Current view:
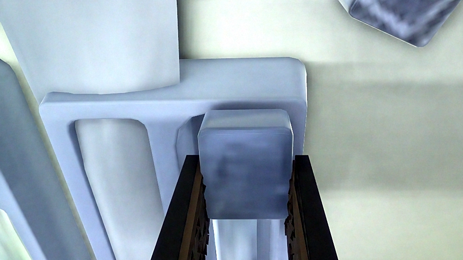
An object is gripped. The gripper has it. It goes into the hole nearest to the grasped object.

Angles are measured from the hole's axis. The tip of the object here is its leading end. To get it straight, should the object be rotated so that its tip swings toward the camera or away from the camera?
Toward the camera
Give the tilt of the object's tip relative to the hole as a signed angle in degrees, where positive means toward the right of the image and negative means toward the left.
+1.6°
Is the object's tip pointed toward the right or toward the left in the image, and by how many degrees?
Toward the right, 1.6°
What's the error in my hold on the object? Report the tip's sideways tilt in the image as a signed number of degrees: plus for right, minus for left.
1.6°
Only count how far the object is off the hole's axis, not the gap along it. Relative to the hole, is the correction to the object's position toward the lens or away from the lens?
Away from the lens
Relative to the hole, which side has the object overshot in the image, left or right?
Right
